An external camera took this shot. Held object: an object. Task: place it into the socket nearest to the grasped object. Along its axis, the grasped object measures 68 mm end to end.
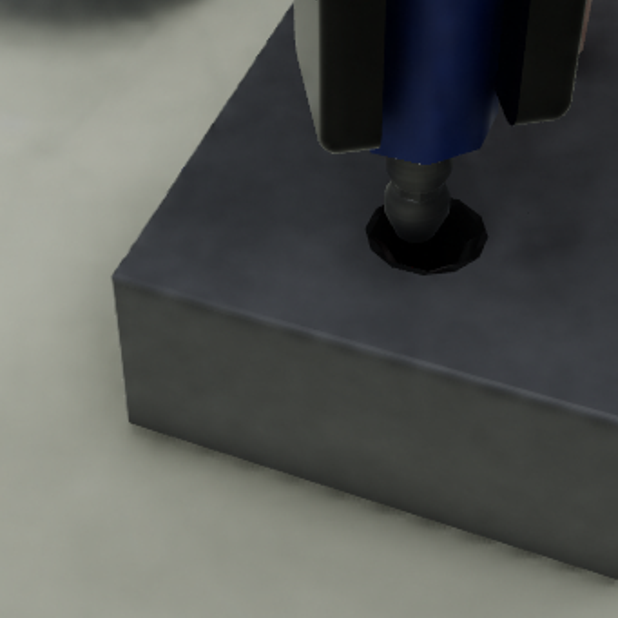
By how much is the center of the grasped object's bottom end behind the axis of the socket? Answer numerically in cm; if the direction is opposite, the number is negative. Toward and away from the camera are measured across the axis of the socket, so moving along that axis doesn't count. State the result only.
-0.26

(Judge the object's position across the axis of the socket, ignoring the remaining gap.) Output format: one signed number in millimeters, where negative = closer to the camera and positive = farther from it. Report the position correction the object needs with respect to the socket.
2.6

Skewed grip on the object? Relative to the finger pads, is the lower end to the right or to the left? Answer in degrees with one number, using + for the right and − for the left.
0

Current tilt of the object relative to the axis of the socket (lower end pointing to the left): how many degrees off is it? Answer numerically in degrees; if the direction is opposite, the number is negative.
-1

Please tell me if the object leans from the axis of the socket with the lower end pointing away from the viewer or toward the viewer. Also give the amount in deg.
0°

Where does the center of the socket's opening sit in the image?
(426, 232)

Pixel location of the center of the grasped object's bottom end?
(415, 230)

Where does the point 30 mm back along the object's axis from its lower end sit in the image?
(426, 34)

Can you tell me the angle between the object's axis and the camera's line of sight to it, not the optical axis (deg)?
47°

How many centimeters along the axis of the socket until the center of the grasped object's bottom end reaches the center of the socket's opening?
0.26 cm

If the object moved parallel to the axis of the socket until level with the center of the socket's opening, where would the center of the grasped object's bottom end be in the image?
(414, 245)

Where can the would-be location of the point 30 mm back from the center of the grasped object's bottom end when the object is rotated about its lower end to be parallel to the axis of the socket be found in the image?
(433, 33)

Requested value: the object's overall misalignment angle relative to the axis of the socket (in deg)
1°
